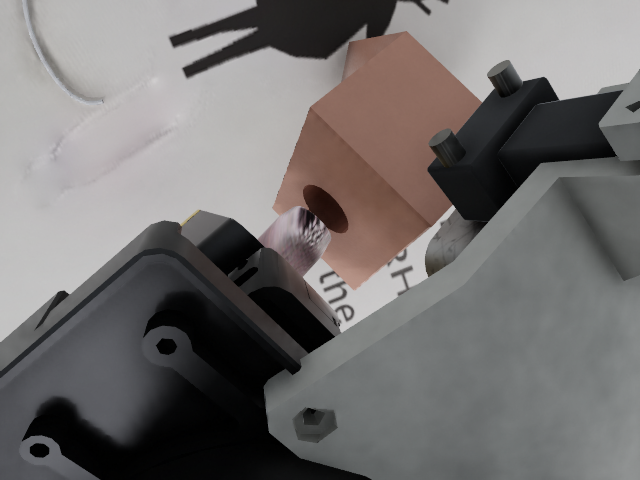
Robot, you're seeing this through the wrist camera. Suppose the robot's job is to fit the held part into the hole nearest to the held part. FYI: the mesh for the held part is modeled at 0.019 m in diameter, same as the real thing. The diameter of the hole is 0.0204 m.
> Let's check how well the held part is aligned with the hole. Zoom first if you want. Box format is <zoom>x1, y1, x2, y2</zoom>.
<zoom>240, 160, 340, 260</zoom>
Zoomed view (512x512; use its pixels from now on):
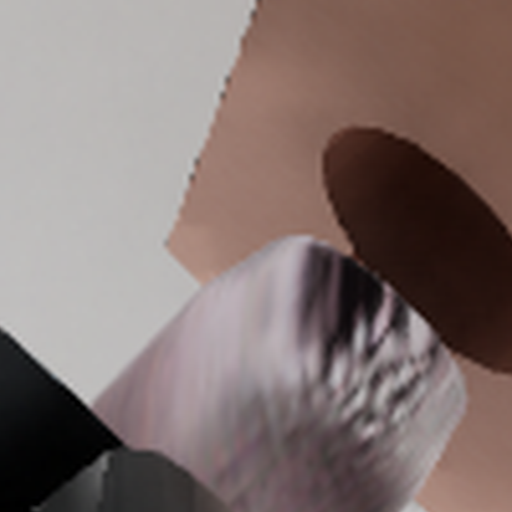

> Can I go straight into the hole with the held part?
No. Swing the held part's rear end 5° toward the top of the picture and 9° toward the viewer, pivoting on its leading end. Then slide it straight in.

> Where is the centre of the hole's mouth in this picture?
(436, 253)

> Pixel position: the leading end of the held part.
(390, 305)

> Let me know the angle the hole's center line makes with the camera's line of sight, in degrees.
65

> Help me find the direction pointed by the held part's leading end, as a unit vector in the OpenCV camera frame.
[0.66, -0.72, 0.22]

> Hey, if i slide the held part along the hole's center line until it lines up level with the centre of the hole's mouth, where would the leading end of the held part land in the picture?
(442, 258)

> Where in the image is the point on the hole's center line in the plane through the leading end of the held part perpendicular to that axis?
(384, 300)

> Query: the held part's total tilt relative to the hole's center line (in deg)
11
